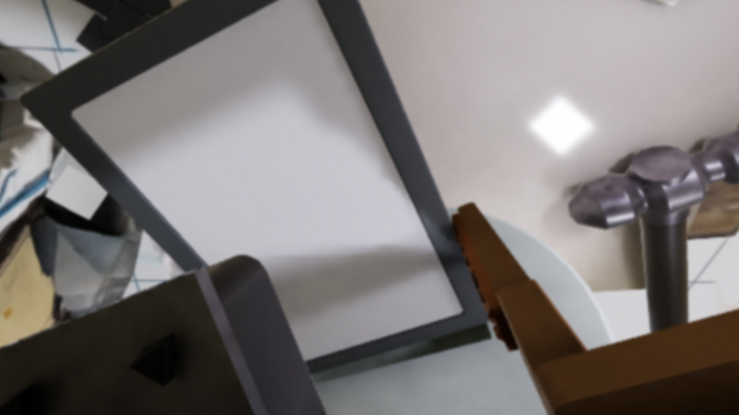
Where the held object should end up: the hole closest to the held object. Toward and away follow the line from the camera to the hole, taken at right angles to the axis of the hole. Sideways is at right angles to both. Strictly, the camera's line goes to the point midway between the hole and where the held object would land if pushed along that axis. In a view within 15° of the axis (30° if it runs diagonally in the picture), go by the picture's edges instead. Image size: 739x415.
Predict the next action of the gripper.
Shift the held object 4 mm left and 2 mm farther from the camera. Then guide it straight in.
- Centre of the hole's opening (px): (375, 356)
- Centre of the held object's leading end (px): (384, 348)
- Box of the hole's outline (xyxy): [275, 314, 492, 394]
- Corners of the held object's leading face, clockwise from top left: (291, 372), (487, 313), (490, 321), (291, 380)
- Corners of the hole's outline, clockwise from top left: (276, 371), (483, 314), (492, 338), (275, 394)
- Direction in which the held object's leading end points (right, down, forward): [0.45, 0.71, 0.54]
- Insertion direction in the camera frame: [0.45, 0.71, 0.55]
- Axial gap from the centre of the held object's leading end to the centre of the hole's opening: 3 mm
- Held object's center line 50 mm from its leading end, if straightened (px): (314, 246)
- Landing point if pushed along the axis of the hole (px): (388, 354)
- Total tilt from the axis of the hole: 0°
